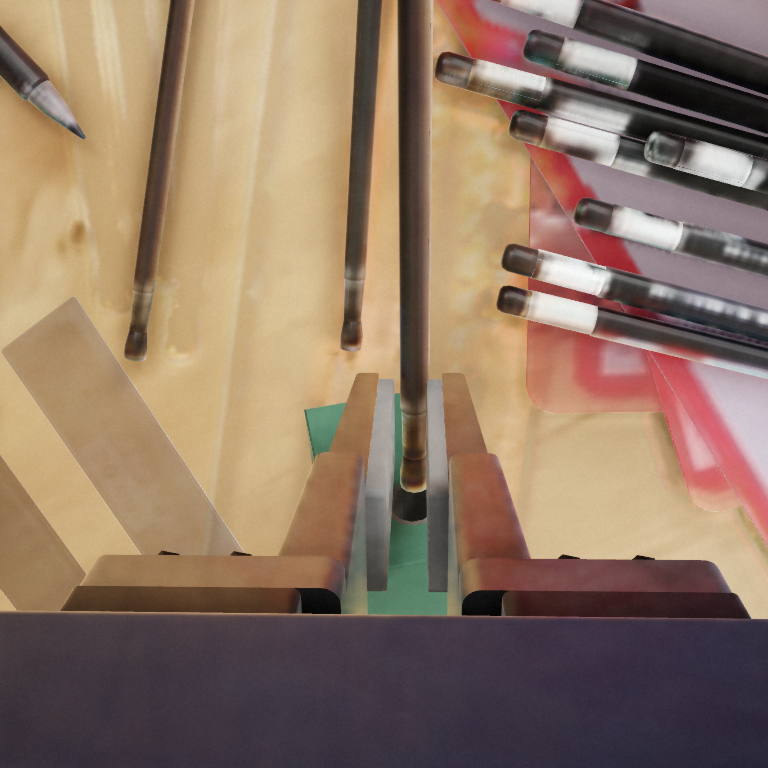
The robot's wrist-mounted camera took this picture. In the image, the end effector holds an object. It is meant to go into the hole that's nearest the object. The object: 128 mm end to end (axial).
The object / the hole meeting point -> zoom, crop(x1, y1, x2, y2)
crop(310, 350, 510, 550)
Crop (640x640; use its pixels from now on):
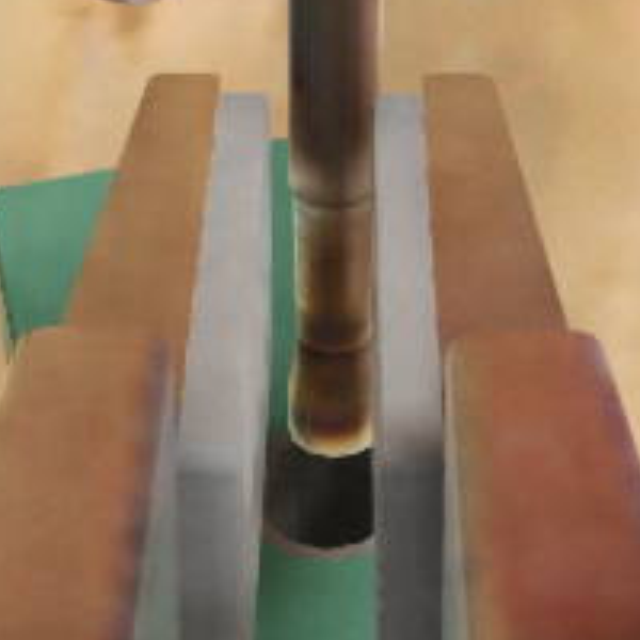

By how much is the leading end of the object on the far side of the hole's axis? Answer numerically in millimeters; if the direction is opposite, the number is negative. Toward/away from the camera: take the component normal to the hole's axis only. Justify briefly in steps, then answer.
Leading end at (334, 428), hole at (328, 490)
Gap along the axis ≈ 4.0 mm
Pushed straight in, it lands at (335, 466)
Its miss has a component of 23.9 px farther from the camera
Scale that way ≈ 12.02 px/mm
Offset = 23.9 / 12.02 = 2.0 mm
Answer: 2.0

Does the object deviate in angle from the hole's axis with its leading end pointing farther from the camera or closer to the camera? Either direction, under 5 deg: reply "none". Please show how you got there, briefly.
Leading end at (334, 428)
20 mm back along its center line: (335, 169)
If it were straight, that would be at (329, 217)
The difference has a component of 53.6 px farther from the camera
At about 11.84 px/mm, that's 53.6 / 11.84 = 4.5 mm
Its back end leans asin(4.5 / 20) = 13° that way, so its leading end points closer to the camera
Answer: Closer

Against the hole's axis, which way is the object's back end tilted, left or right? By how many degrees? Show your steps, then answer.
Leading end at (334, 428)
20 mm back along its center line: (335, 169)
If it were straight, that would be at (329, 217)
The difference has a component of 7.0 px right
At about 16.41 px/mm, that's 7.0 / 16.41 = 0.4 mm
Its back end leans asin(0.4 / 20) = 1° that way, so its leading end points left
Answer: Right, 1 deg

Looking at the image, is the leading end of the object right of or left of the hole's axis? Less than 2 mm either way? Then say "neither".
neither
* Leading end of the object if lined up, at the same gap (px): (327, 452)
